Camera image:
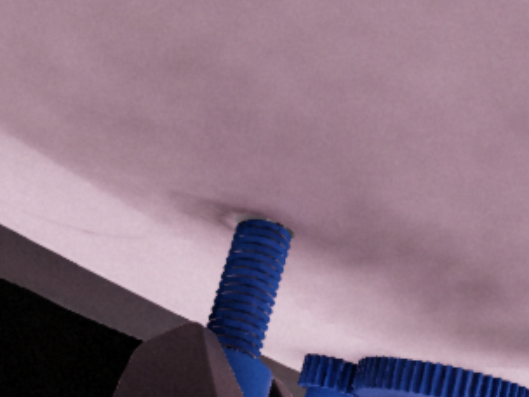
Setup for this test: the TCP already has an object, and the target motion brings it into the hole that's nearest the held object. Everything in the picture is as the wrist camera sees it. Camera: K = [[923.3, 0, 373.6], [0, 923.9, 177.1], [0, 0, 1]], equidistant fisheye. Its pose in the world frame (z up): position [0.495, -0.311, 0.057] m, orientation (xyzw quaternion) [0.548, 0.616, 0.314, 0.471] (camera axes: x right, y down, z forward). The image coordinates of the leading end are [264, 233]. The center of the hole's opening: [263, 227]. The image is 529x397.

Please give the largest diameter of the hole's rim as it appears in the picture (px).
62
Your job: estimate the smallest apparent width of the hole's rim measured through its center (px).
17
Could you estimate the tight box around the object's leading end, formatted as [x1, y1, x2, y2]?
[236, 218, 292, 247]
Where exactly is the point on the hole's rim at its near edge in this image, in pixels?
[266, 219]
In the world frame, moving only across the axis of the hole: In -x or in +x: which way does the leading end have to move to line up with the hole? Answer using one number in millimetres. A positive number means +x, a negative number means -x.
+2.5
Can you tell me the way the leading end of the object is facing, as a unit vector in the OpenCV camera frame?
[0.19, -0.83, 0.53]
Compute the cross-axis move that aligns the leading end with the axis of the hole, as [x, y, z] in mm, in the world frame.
[2.5, -0.9, 0.0]
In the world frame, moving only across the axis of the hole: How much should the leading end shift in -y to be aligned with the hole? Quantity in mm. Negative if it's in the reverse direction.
+0.9
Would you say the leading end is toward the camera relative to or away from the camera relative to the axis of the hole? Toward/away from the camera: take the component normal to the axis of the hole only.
Toward
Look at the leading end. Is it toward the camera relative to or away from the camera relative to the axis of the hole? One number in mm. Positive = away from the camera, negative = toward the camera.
-2.6
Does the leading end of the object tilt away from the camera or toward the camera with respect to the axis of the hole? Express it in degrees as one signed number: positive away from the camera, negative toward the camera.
+11
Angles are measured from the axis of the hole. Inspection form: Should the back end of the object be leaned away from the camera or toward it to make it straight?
The back end should be leaned 11° away from the camera.
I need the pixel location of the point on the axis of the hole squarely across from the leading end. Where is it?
[260, 237]
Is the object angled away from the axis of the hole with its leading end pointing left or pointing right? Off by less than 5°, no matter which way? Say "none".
none
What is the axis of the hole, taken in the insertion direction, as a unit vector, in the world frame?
[0.00, 0.00, -1.00]
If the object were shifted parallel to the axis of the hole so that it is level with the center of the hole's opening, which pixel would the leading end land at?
[267, 223]
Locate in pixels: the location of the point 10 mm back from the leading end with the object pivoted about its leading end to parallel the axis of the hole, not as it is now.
[244, 299]
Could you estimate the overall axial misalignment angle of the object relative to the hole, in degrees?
11
